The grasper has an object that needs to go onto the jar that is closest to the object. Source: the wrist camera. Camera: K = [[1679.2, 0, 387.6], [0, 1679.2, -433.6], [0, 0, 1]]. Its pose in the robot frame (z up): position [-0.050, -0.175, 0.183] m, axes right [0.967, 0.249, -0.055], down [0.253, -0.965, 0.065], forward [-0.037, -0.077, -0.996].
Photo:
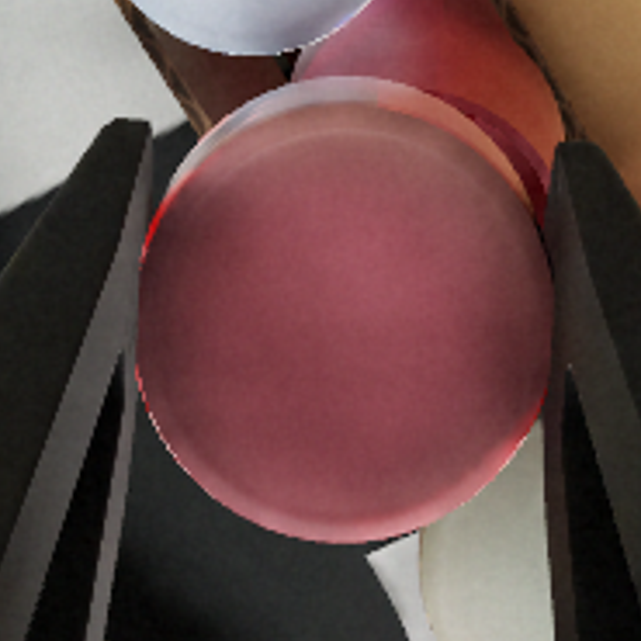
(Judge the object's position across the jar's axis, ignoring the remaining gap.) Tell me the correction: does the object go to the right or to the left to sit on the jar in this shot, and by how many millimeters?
To the right, 4.7 millimeters
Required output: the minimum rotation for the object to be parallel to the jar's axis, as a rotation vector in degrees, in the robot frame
[10, -2, 0]
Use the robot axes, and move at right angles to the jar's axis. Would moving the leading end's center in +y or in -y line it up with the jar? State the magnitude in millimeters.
1.1 mm +y
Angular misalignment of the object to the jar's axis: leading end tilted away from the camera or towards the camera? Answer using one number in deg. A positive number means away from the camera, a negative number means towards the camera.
9
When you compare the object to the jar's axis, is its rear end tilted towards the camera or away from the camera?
Towards
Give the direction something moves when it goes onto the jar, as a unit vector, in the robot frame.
[0.00, 0.00, -1.00]
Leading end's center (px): [345, 280]
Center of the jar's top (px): [412, 242]
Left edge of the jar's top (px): [255, 219]
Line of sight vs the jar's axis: 26°
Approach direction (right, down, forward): [0.06, -0.06, 1.00]
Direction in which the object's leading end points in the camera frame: [-0.02, 0.09, 1.00]
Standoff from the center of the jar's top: 6.6 mm
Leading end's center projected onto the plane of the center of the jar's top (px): [352, 239]
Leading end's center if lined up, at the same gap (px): [408, 282]
